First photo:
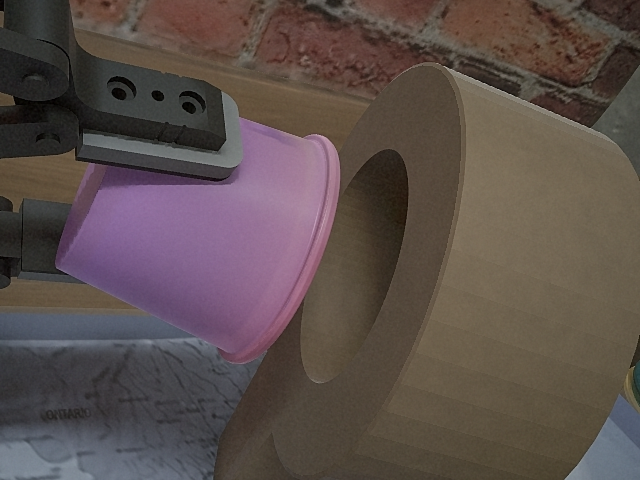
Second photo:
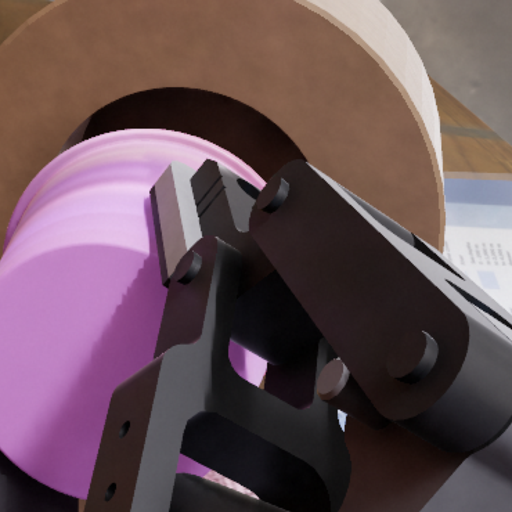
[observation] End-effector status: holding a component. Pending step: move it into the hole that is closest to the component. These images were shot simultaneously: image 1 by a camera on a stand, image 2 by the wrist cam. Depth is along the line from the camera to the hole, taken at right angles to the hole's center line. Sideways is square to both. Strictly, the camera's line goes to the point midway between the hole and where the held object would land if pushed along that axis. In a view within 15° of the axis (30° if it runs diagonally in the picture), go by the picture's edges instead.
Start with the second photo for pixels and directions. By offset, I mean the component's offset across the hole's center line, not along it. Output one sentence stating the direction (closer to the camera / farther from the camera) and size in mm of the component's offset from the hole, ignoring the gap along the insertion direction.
The component is 5 mm farther from the camera.
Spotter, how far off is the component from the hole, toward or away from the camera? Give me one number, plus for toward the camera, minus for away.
-5 mm
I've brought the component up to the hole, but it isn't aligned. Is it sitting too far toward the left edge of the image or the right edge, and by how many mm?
The left edge, 1 mm
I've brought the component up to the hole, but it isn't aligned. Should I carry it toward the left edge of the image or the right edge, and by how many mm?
The right edge, 1 mm
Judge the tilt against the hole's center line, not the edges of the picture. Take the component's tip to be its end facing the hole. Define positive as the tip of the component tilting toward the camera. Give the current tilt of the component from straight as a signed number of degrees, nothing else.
-6
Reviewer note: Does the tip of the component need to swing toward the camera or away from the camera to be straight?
The tip needs to swing 6° toward the camera.
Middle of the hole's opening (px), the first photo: (349, 264)
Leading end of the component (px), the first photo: (278, 249)
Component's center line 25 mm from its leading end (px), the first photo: (196, 216)
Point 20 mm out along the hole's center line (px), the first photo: (283, 242)
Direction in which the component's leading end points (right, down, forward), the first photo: [0.86, 0.36, 0.36]
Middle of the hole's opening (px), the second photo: (180, 228)
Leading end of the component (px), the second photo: (150, 276)
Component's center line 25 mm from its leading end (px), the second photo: (131, 318)
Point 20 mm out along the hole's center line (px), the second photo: (163, 263)
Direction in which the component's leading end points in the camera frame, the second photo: [0.20, -0.36, 0.91]
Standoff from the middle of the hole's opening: 20 mm
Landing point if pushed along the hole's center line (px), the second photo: (168, 241)
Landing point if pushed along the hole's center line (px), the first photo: (342, 270)
